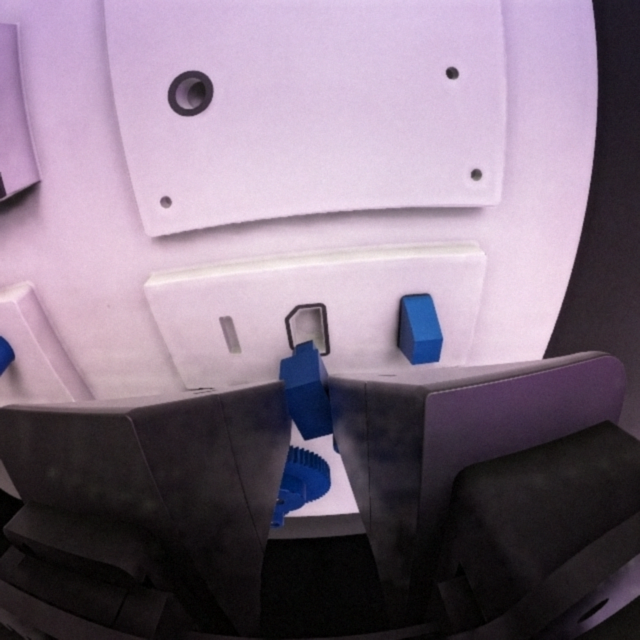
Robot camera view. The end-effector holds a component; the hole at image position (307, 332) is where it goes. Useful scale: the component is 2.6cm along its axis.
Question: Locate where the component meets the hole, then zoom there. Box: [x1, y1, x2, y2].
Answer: [220, 230, 430, 440]
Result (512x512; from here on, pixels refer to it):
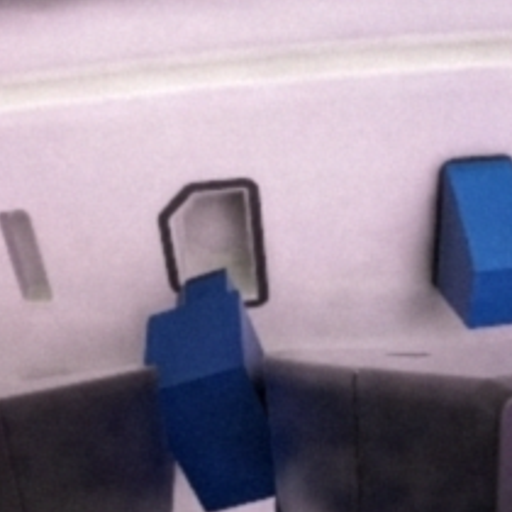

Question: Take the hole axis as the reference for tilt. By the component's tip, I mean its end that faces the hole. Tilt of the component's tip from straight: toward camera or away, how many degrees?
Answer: Away, 8°

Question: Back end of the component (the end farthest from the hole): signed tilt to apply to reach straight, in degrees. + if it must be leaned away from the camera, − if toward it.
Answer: 8°

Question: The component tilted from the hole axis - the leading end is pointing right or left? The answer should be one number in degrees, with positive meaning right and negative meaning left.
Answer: -1

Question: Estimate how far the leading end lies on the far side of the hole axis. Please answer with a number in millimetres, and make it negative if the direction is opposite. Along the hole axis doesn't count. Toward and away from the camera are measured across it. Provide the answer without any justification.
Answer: 9.9

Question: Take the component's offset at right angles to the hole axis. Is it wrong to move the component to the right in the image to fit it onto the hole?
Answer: Yes

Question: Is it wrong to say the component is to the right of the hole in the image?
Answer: No
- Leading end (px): (218, 322)
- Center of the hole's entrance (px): (213, 249)
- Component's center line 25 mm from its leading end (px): (223, 440)
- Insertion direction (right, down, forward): [-0.03, -0.57, 0.82]
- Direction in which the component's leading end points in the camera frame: [-0.05, -0.45, 0.89]
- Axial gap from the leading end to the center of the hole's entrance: 4.3 mm
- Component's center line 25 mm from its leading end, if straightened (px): (220, 459)
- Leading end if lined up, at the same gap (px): (213, 268)
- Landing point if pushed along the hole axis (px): (218, 302)
